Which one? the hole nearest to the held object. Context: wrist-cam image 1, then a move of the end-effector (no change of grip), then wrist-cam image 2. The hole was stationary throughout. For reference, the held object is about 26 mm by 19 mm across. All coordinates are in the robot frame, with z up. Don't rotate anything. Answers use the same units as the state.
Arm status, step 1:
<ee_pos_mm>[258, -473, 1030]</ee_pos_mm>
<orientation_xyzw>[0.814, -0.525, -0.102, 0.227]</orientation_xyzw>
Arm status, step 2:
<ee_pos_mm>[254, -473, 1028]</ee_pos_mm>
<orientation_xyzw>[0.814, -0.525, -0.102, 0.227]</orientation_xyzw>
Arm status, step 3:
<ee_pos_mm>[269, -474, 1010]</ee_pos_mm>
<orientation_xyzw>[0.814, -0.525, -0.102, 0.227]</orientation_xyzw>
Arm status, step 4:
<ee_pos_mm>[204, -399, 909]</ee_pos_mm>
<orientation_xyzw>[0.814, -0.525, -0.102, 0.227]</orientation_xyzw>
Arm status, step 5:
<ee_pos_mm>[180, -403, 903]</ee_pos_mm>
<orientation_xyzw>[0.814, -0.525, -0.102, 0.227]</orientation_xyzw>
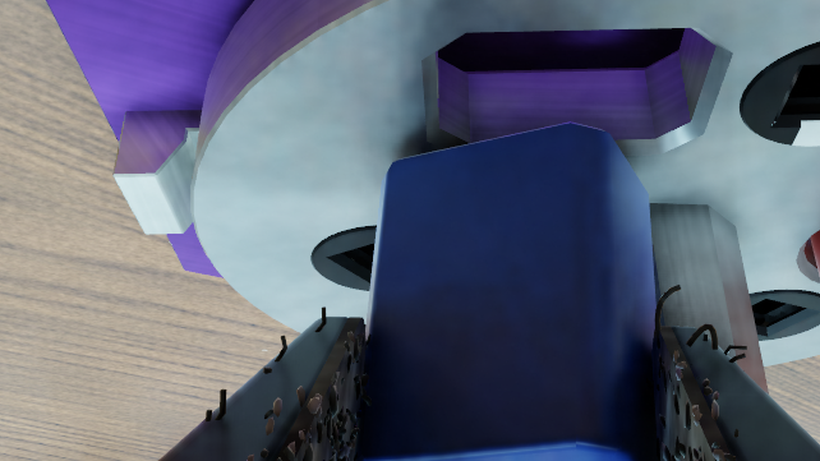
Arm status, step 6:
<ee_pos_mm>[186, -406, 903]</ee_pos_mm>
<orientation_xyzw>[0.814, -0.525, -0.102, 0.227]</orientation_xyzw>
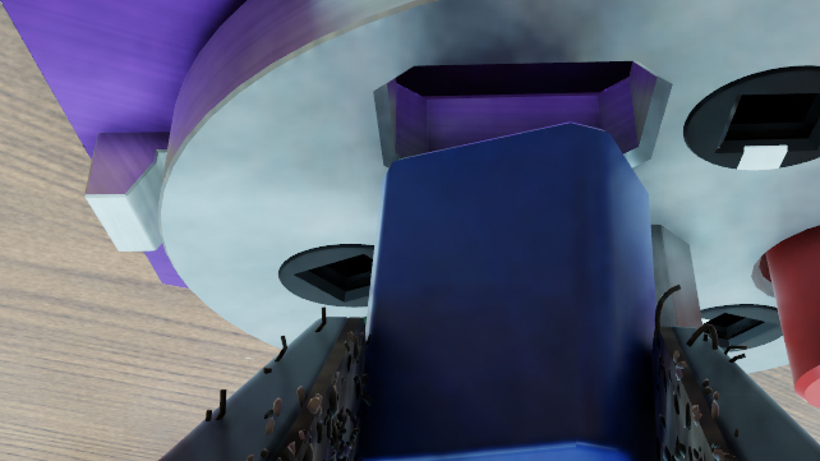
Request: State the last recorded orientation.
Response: [0.814, -0.525, -0.102, 0.227]
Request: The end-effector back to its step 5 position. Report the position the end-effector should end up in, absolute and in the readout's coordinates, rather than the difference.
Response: [180, -403, 903]
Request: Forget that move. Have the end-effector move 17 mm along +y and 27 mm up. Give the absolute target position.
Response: [186, -389, 930]
